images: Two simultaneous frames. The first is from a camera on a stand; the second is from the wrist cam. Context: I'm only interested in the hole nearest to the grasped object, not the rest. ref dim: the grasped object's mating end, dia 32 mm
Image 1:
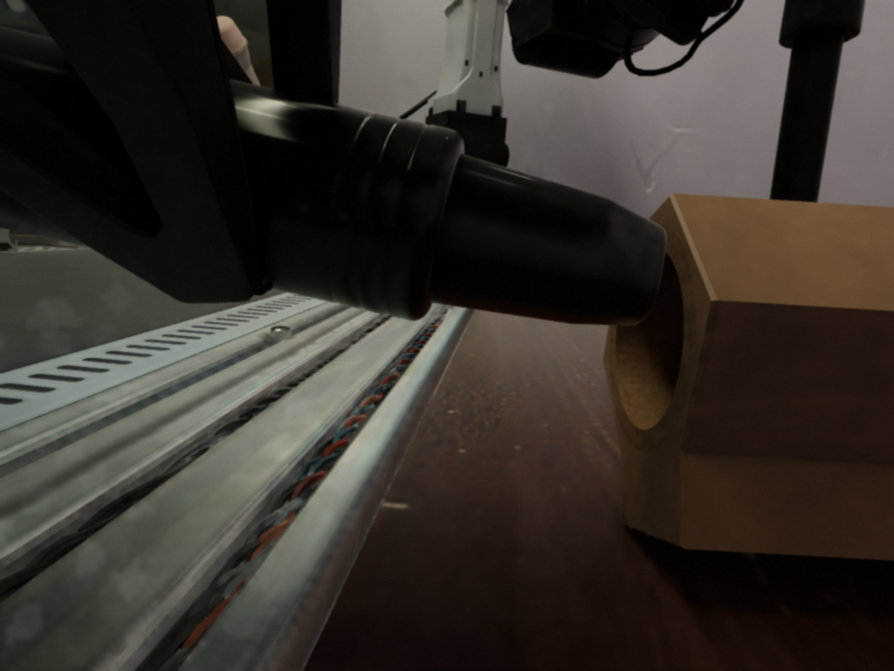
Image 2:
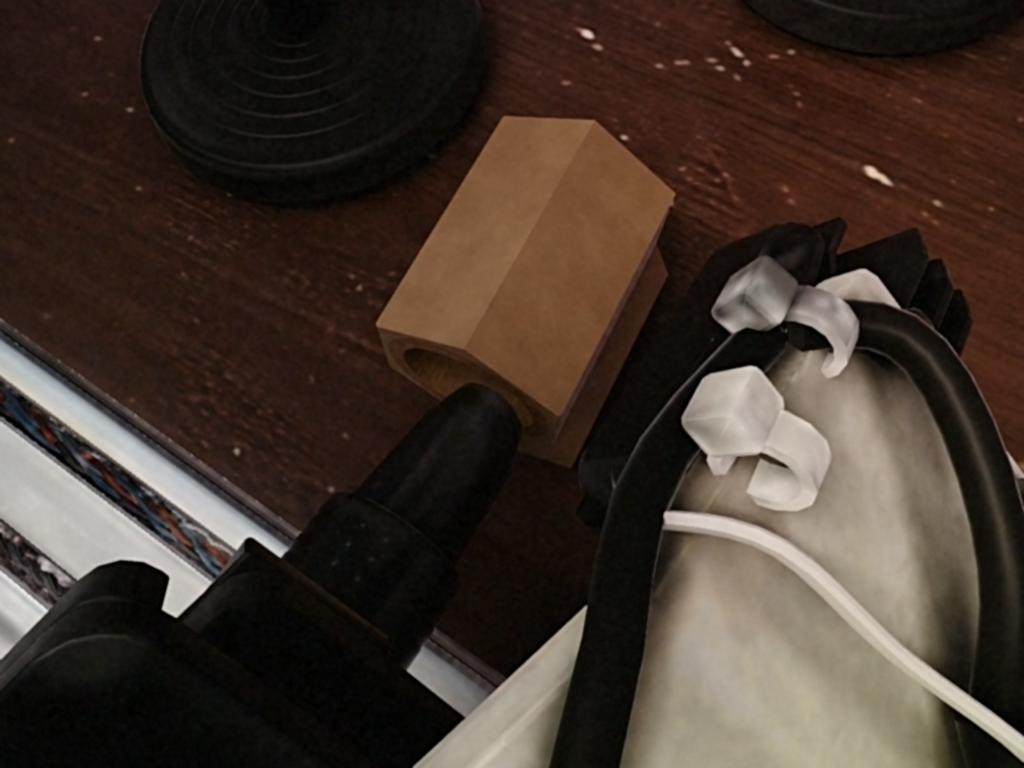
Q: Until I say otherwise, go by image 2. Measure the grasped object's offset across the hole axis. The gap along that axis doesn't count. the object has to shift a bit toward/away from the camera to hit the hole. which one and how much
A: away, 14.8 mm
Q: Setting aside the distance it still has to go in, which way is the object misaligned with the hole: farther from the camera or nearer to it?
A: Nearer
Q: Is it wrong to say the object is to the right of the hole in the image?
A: No
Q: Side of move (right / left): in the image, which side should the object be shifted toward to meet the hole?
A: Left
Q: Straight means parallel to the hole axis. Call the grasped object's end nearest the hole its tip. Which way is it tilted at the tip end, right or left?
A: right
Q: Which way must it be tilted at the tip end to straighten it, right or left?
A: left
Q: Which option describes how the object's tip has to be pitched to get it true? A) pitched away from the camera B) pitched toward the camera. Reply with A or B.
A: B
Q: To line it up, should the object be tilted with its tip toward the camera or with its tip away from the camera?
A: Tilt it 7° with its tip toward the camera.
